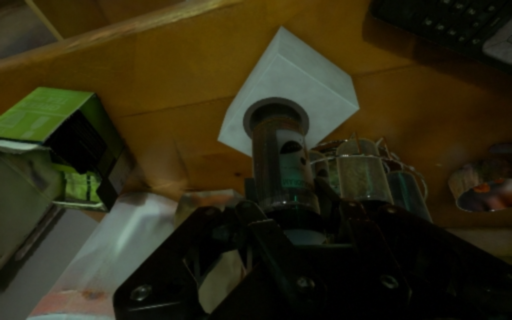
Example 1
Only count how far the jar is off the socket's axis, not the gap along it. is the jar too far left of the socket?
no
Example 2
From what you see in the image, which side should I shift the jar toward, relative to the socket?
The left
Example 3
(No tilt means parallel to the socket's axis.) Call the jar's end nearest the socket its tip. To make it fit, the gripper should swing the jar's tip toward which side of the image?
Right
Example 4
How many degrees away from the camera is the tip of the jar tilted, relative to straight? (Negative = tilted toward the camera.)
-4°
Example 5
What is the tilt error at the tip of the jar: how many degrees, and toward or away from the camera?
4° toward the camera
